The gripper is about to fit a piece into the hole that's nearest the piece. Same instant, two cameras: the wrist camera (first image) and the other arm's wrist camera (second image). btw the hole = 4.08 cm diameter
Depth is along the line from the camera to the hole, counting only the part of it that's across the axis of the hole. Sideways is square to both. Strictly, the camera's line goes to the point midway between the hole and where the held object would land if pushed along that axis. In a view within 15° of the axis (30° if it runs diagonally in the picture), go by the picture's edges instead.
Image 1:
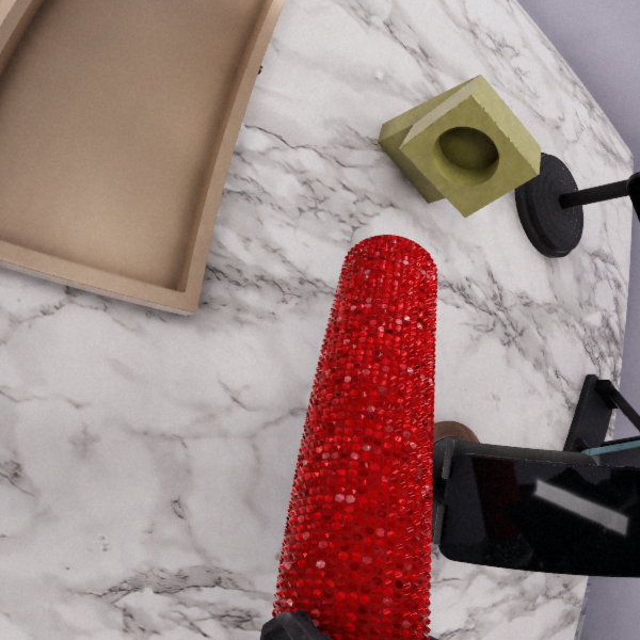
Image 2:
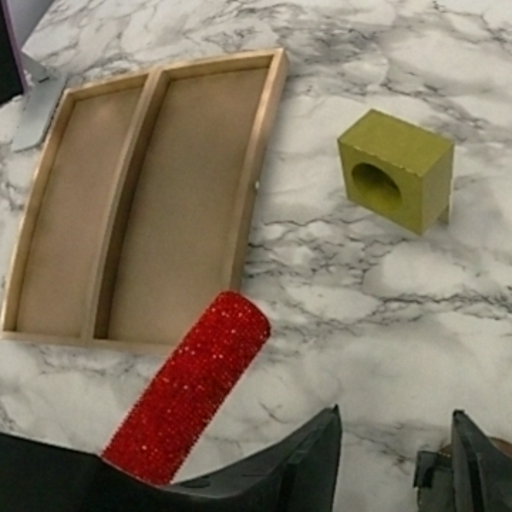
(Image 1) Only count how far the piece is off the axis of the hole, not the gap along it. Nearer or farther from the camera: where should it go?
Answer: farther

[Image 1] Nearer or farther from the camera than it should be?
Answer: nearer

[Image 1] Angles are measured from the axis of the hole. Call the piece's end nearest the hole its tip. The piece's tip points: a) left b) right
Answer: a

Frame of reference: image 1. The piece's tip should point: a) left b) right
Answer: b

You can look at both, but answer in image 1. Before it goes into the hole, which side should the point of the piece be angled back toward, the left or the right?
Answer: It should be angled back toward the right.

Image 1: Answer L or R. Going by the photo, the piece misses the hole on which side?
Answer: L

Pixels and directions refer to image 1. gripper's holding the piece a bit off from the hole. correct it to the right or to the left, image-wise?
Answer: to the right

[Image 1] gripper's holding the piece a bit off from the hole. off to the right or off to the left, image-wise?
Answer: to the left

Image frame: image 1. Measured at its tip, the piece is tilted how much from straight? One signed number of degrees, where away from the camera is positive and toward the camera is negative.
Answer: +4°

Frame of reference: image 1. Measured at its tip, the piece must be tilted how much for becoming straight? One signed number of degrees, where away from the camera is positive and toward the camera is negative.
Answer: -4°

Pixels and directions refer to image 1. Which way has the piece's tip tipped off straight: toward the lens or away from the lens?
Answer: Away from the lens, by 4°.
